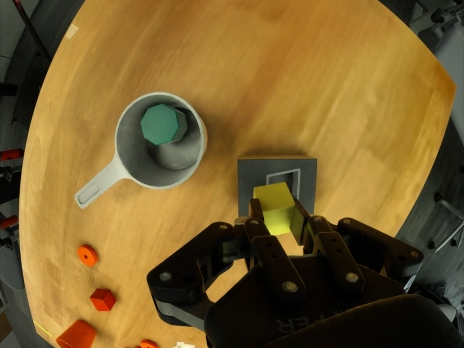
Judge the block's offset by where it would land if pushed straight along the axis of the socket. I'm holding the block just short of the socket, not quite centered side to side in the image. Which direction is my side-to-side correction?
Rightward.
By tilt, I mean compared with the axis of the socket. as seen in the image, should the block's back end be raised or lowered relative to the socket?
it should be raised.
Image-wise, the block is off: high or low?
Low
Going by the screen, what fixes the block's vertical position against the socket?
Bring it higher
